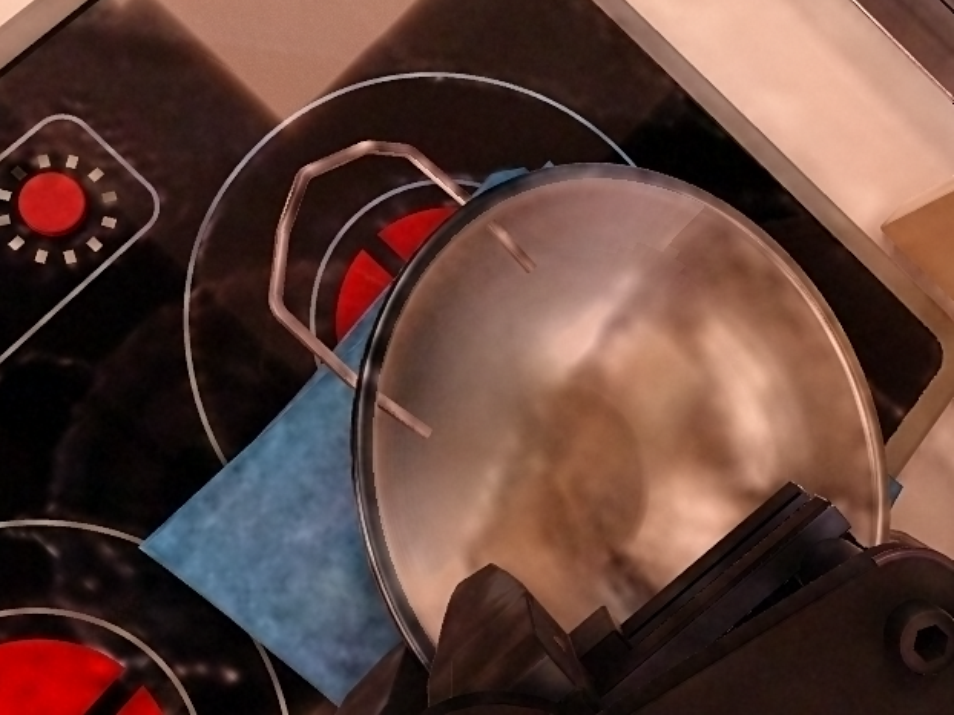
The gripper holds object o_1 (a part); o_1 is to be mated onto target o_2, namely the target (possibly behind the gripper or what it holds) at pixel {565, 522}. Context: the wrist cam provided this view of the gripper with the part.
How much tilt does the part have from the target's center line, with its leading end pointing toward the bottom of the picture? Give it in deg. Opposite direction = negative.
1
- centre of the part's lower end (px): x=564, y=478

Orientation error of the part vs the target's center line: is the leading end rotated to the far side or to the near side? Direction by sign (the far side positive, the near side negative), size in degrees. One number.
-12

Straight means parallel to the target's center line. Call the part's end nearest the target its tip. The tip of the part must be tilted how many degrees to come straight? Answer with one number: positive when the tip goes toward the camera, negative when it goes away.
-12°

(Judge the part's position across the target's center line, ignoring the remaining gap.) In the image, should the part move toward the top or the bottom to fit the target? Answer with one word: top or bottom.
bottom

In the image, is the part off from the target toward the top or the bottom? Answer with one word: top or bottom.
top
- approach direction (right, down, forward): [-0.21, 0.20, 0.96]
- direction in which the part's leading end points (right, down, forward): [-0.41, 0.23, 0.88]
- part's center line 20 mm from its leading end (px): x=624, y=464
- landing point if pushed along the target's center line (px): x=548, y=482
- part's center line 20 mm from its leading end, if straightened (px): x=601, y=469

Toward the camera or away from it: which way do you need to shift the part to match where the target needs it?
Away
